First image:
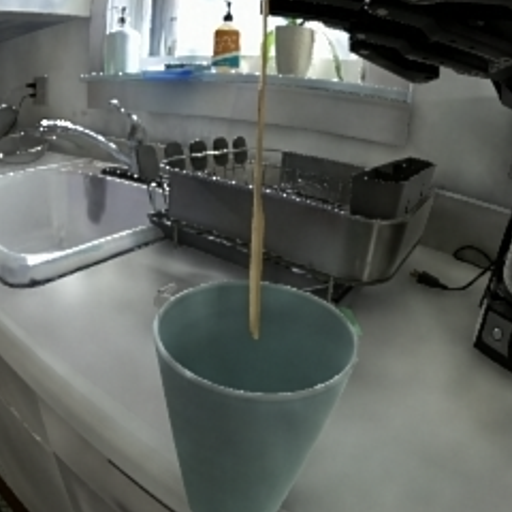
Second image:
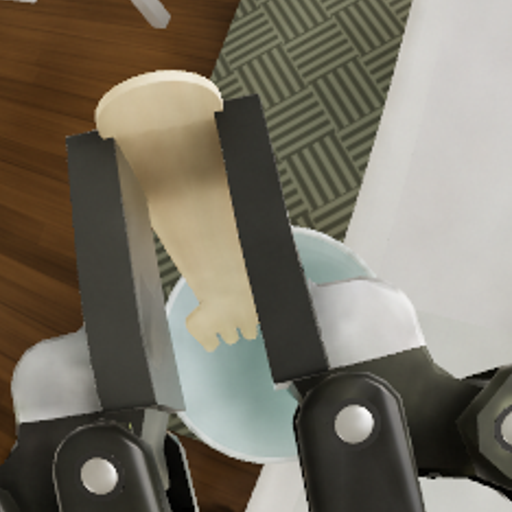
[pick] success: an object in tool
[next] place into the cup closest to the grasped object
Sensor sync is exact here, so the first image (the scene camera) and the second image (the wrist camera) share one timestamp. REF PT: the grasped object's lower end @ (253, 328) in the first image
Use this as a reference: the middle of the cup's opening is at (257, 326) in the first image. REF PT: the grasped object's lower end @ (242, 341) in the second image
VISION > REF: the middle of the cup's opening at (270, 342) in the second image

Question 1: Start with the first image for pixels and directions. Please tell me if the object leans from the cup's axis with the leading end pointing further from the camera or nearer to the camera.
nearer
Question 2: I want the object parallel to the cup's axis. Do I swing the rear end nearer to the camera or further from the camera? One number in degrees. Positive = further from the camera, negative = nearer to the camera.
-12.9
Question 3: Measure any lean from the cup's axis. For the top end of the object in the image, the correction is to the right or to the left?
right
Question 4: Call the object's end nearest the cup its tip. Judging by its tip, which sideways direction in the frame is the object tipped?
Right
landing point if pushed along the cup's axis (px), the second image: (245, 342)
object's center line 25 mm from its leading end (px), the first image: (257, 266)
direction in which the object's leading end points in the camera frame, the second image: [0.11, 0.54, 0.84]
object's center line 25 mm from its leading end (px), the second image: (236, 326)
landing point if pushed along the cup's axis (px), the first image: (252, 337)
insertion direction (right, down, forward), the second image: [0.32, 0.44, 0.84]
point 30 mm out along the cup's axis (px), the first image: (266, 261)
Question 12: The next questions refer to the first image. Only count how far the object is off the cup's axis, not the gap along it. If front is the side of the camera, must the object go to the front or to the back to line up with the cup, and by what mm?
To the back, 9 mm.
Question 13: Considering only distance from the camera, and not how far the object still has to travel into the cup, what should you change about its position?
Move it farther from the camera
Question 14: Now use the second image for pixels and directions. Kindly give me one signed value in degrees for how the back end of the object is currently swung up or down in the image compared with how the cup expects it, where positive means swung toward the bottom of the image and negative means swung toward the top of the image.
-9.2°
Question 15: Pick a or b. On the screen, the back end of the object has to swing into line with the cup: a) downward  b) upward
a
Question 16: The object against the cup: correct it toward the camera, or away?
toward the camera
